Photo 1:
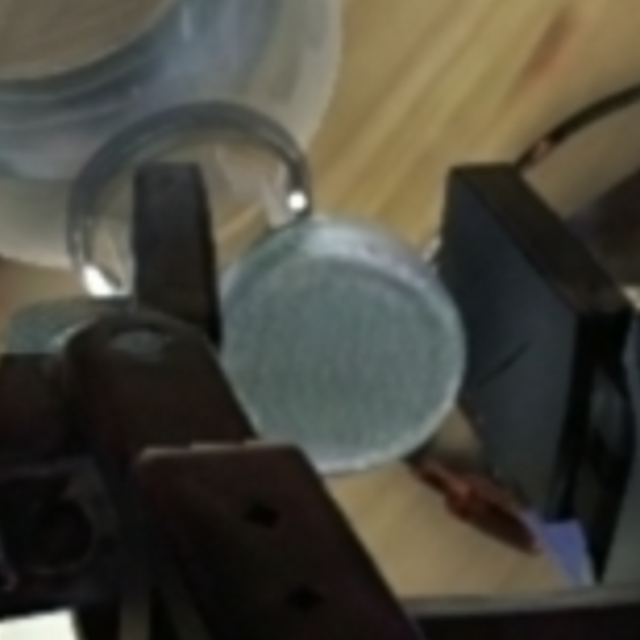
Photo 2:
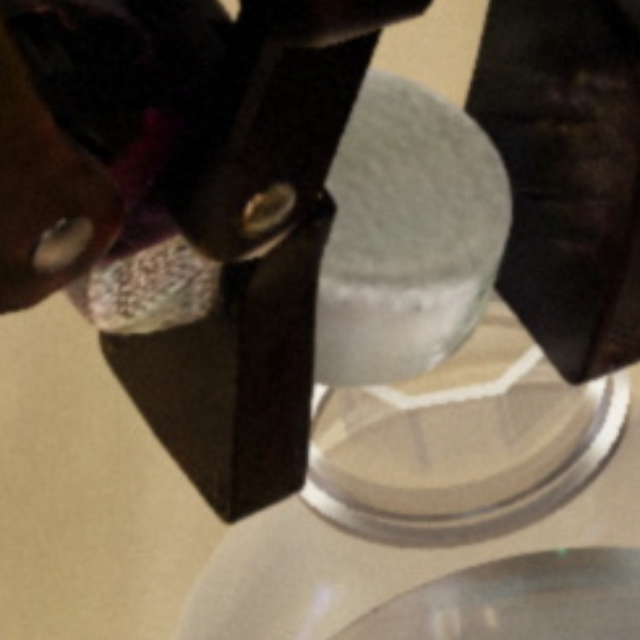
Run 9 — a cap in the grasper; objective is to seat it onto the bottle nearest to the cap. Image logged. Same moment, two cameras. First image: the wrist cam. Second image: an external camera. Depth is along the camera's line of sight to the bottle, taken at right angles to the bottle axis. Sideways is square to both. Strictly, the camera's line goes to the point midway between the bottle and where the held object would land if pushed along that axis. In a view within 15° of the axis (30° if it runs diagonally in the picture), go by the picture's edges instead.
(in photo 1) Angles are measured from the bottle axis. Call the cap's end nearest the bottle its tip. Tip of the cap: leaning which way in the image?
Right

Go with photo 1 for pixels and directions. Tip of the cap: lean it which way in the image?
Left

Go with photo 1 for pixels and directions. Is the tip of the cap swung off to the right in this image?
Yes.

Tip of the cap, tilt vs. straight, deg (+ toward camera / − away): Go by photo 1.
-18°

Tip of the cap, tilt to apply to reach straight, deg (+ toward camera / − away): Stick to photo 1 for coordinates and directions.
18°

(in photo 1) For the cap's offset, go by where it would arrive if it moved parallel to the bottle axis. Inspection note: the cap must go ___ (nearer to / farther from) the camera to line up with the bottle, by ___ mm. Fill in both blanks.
Nearer to, 3.9 mm

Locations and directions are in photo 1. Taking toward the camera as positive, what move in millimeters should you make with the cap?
3.9 mm

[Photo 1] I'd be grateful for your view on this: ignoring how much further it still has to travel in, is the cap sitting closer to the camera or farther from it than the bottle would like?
farther

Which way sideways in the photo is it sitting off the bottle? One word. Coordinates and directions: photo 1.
right

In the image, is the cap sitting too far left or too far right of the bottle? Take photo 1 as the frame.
Right

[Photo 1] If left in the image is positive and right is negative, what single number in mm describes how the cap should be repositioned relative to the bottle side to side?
+7.6 mm
